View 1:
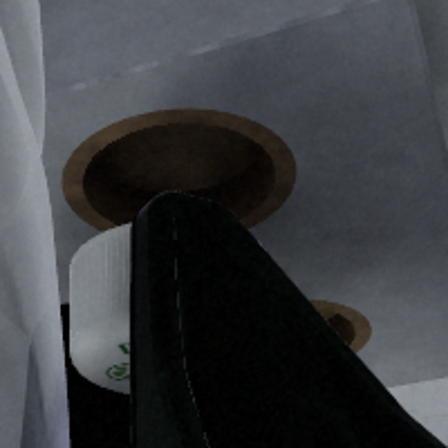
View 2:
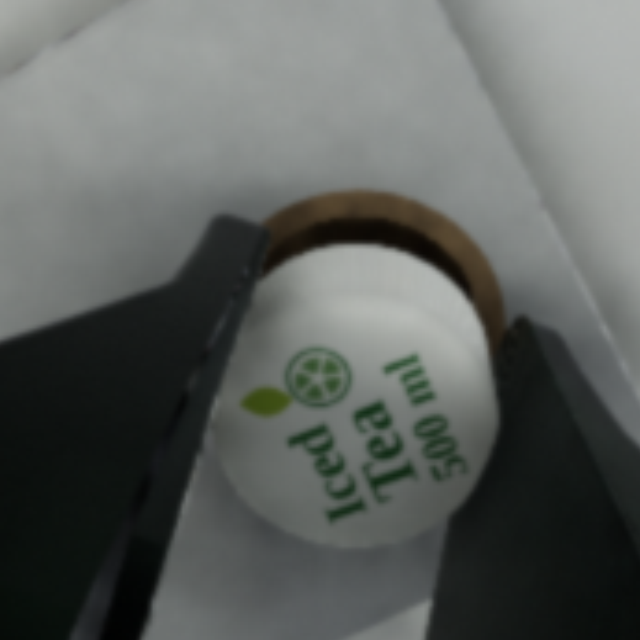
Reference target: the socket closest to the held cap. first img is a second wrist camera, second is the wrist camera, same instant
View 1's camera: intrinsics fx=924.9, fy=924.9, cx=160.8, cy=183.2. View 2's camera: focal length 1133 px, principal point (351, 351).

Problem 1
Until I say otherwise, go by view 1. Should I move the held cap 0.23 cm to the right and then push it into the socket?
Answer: Yes. It's already straight, so go ahead.
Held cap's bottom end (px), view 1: (169, 269)
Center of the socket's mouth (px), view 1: (179, 183)
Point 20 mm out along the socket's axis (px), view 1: (186, 292)
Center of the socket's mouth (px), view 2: (357, 333)
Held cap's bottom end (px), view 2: (355, 369)
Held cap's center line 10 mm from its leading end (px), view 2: (355, 408)
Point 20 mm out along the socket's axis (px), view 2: (361, 403)
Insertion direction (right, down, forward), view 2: [-0.02, -0.41, 0.91]
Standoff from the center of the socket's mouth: 1.58 cm
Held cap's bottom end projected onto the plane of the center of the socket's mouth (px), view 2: (353, 317)
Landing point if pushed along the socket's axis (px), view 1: (165, 185)
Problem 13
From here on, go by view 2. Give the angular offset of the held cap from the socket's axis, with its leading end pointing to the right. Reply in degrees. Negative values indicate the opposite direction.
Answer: +2
